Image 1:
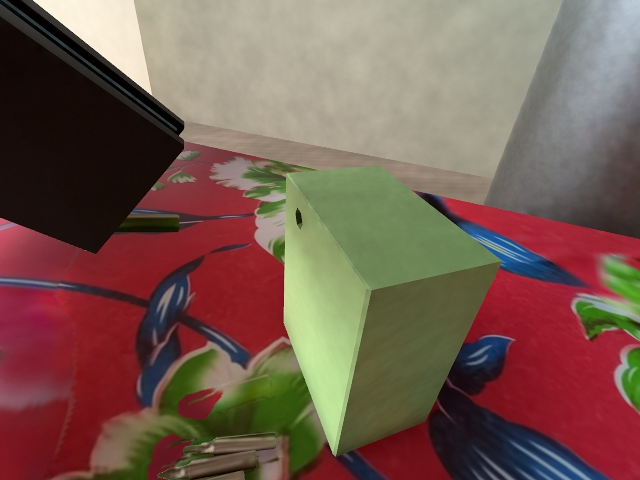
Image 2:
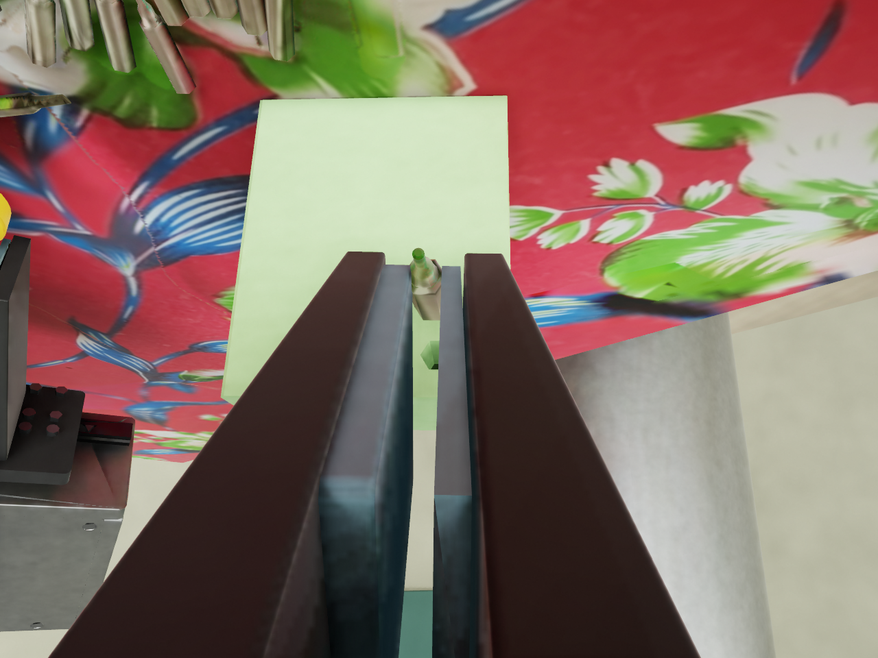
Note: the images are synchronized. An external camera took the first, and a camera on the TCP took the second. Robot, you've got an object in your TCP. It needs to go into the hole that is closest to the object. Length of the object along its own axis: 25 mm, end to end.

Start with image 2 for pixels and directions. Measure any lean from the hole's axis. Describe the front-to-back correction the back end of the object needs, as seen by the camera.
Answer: Leaning away from the camera

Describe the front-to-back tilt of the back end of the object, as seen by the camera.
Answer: Leaning toward the camera

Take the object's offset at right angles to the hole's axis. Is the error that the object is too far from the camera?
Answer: No
